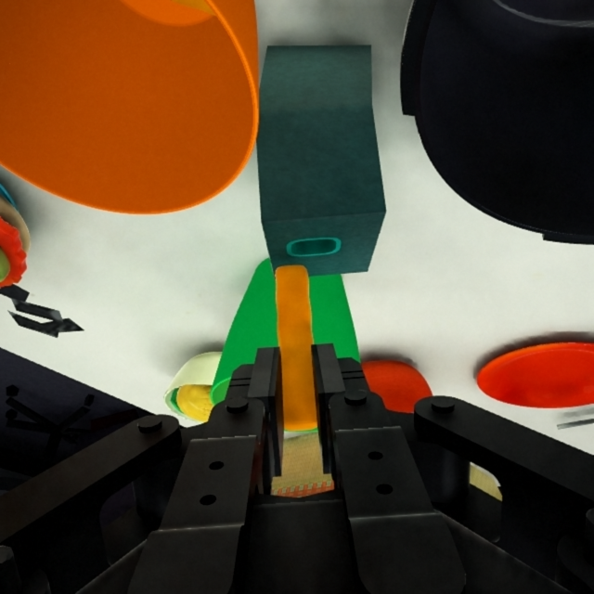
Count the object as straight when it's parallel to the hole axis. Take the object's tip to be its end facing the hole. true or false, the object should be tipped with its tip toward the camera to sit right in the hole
true

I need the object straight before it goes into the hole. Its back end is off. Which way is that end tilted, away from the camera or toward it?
Toward the camera.

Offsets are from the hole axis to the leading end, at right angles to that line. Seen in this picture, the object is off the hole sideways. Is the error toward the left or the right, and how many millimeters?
Toward the left, 8.5 mm

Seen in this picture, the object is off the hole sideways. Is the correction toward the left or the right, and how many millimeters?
Toward the right, 8.5 mm

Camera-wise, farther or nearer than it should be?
Farther

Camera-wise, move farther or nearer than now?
Nearer
